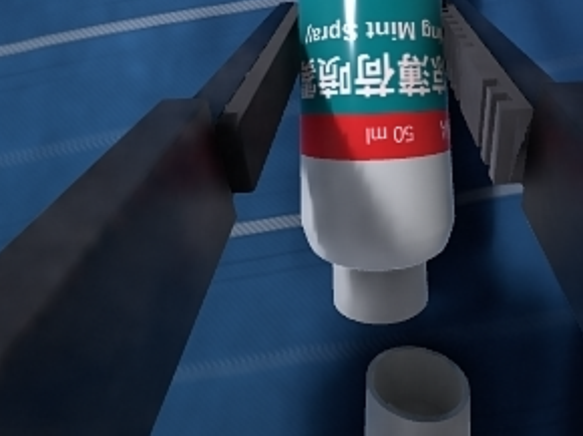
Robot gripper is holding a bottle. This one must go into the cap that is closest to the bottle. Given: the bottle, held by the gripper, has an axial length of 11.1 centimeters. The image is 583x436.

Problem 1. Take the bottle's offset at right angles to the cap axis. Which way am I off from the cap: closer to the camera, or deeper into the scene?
Closer to the camera.

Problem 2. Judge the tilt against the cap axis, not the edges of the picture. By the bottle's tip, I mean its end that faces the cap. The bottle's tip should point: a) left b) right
a

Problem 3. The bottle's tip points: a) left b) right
b

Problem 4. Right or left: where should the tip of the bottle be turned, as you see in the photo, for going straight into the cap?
left

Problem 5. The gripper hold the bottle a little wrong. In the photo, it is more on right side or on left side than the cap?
Left side

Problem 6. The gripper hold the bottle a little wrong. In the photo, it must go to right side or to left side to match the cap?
Right side
